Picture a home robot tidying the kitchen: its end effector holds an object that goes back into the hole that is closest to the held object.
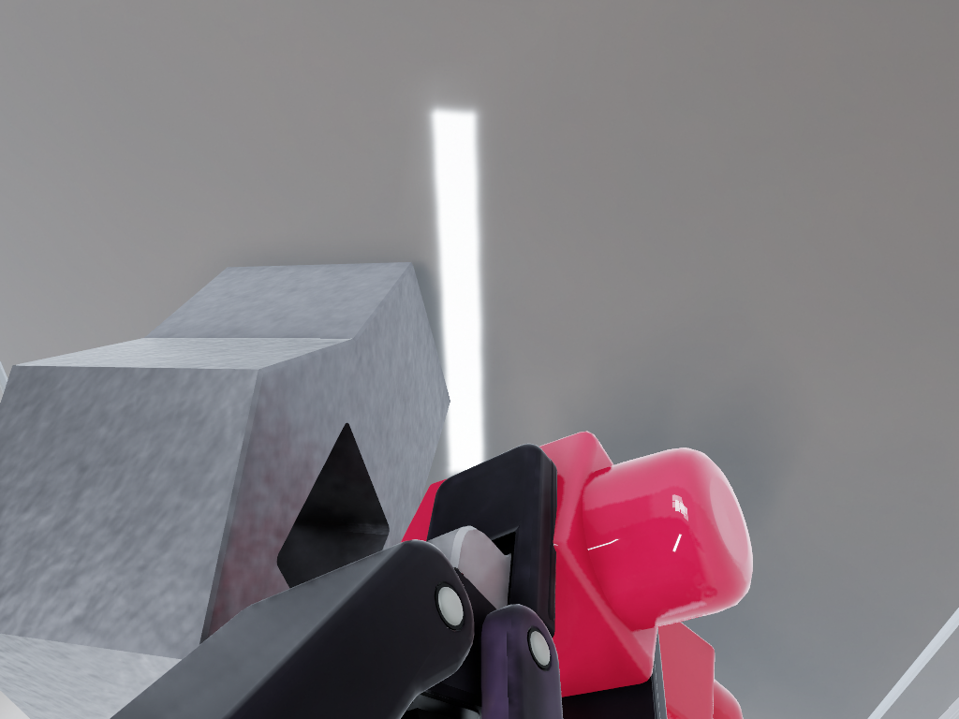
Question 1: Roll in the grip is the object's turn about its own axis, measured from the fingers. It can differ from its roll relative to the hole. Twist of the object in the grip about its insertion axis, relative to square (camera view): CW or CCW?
CW
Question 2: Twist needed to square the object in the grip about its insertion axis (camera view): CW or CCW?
CCW
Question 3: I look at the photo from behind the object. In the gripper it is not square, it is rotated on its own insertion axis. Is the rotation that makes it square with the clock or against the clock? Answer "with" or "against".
against
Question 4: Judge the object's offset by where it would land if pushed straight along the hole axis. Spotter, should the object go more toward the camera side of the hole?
Yes
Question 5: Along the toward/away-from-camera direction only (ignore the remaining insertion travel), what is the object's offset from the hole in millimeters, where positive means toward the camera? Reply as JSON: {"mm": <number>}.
{"mm": -4.0}
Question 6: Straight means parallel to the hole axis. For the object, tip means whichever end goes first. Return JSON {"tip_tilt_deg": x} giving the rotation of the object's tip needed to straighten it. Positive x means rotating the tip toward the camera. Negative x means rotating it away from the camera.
{"tip_tilt_deg": 18.7}
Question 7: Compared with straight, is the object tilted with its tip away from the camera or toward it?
It's tilted with its tip away from the camera.
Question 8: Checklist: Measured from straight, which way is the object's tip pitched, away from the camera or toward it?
The tip is pitched 18.7° away from the camera.
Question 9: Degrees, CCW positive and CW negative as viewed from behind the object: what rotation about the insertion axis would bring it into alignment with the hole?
9.7°
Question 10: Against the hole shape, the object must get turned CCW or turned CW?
CCW
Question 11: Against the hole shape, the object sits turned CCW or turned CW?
CW
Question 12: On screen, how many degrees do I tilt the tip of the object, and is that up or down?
16.4°, up
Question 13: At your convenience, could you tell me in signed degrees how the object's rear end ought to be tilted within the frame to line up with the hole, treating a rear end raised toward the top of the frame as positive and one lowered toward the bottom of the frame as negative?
-16.4°
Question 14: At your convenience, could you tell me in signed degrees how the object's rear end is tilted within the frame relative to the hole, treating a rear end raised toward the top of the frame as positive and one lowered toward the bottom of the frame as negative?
+16.4°
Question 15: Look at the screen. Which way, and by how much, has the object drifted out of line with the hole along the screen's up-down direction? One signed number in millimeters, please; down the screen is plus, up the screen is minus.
+7.5 mm
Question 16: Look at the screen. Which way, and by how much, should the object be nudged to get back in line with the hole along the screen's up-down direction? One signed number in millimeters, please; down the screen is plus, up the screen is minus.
-7.5 mm
